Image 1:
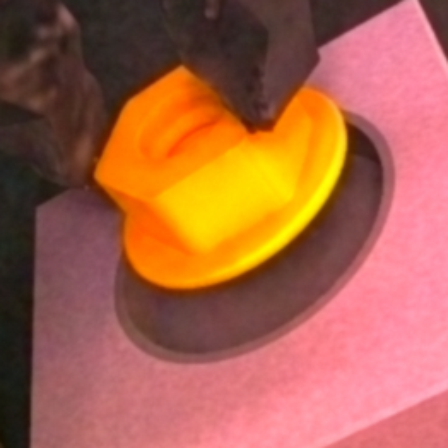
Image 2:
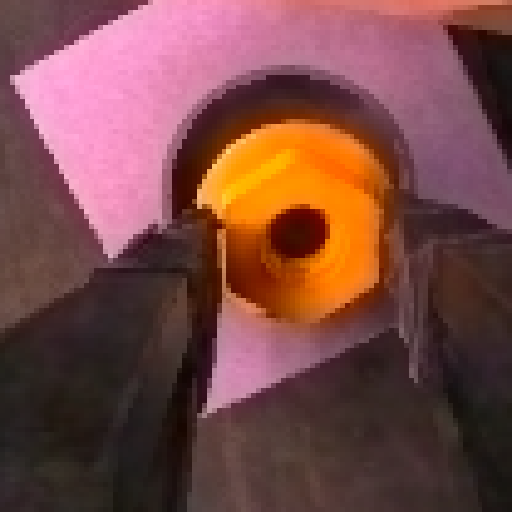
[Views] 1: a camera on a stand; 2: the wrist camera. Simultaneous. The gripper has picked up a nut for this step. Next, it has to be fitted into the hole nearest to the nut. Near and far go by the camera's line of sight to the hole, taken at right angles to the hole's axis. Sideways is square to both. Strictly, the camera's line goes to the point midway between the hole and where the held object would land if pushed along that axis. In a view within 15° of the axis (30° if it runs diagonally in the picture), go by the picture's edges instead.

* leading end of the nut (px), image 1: (236, 189)
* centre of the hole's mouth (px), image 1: (247, 226)
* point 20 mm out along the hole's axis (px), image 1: (159, 119)
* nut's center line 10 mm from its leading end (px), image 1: (193, 135)
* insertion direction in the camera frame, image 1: [0.41, 0.51, 0.76]
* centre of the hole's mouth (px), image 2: (289, 194)
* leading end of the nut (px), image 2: (296, 222)
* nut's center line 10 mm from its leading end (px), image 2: (300, 241)
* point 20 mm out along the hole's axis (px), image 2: (293, 227)
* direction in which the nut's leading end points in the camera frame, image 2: [-0.01, -0.20, 0.98]
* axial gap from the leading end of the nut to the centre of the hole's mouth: 3.2 mm
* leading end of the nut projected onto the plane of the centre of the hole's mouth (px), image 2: (296, 217)
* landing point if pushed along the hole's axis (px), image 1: (248, 204)
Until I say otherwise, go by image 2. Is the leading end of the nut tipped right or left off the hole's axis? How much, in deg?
left, 1°
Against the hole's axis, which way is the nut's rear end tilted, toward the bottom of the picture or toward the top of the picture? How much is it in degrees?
down, 1°
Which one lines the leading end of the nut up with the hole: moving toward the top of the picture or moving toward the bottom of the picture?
up
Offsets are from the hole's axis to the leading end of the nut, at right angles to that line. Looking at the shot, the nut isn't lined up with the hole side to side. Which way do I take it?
Left
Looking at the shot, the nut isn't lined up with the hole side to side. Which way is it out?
Right
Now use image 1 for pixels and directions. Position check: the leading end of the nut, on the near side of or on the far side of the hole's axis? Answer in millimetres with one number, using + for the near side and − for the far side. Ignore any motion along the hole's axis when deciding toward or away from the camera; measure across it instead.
-3.7
